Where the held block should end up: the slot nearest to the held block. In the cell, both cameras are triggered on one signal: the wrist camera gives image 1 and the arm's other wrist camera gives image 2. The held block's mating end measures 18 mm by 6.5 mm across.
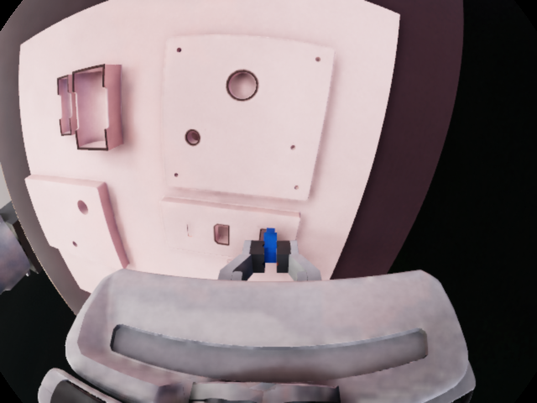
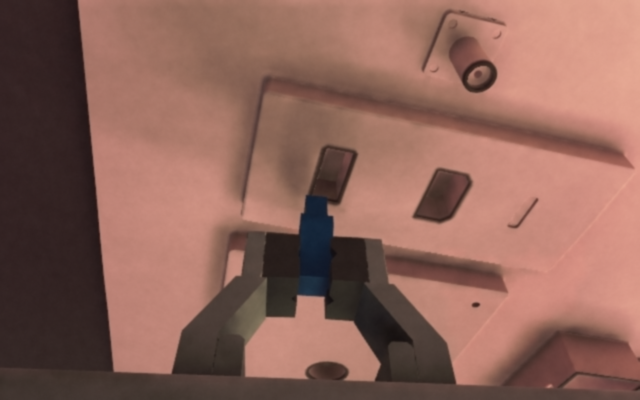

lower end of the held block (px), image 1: (270, 237)
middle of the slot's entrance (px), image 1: (265, 239)
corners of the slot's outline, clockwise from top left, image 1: (261, 229), (271, 230), (269, 249), (259, 248)
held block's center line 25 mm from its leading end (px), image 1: (270, 257)
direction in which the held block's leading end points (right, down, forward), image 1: [0.03, -0.41, 0.91]
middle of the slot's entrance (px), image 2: (332, 176)
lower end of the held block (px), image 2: (313, 215)
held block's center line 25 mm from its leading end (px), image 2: (313, 284)
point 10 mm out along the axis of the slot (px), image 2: (332, 198)
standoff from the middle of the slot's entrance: 8.4 mm
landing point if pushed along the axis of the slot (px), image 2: (314, 197)
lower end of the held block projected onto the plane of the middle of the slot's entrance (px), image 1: (270, 231)

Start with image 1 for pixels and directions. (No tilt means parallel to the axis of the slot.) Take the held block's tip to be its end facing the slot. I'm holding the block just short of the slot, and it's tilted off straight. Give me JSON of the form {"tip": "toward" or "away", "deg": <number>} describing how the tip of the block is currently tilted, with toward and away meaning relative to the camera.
{"tip": "away", "deg": 5}

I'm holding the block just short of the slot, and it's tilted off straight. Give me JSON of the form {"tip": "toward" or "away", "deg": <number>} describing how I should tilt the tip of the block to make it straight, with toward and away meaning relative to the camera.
{"tip": "toward", "deg": 5}

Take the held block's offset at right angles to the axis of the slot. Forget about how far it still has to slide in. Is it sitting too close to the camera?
Yes

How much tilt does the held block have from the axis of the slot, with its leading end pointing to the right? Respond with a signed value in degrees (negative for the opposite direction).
1

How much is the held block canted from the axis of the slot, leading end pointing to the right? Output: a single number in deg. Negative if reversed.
1

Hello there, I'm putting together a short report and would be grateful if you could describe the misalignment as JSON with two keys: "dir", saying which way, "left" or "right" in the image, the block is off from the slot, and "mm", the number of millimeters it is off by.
{"dir": "right", "mm": 4.5}

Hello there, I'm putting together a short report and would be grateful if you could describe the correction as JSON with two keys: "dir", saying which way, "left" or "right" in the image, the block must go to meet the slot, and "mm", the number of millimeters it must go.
{"dir": "left", "mm": 4.5}

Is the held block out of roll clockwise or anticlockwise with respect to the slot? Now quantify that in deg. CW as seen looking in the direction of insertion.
anticlockwise, 8 degrees
